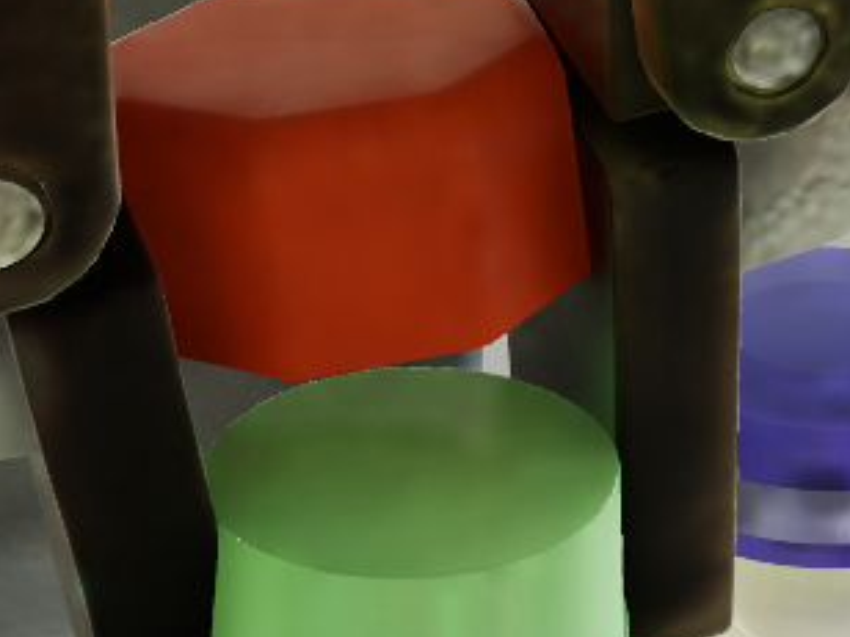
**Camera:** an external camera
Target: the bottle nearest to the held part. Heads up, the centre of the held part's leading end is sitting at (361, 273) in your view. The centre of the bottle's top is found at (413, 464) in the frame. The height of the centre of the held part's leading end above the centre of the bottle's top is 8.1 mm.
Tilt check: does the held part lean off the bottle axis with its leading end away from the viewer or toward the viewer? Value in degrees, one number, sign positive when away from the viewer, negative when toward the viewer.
-2.3
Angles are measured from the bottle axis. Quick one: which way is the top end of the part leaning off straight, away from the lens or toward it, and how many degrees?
Away from the lens, 2.3°
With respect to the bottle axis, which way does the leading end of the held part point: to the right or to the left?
right
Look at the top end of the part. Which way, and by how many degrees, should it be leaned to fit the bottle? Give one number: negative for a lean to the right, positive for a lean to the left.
-7.1°
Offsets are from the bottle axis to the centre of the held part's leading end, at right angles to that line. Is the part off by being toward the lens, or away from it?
Away from the lens, 7 mm.
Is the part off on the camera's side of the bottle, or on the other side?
the other side
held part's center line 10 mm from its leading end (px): (332, 101)
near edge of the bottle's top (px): (417, 580)
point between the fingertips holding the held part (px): (400, 610)
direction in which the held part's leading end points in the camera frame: [0.04, 0.90, 0.44]
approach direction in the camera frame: [-0.09, 0.89, 0.45]
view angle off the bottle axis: 58.7°
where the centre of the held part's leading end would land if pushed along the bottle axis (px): (365, 403)
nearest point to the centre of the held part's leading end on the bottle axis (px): (410, 330)
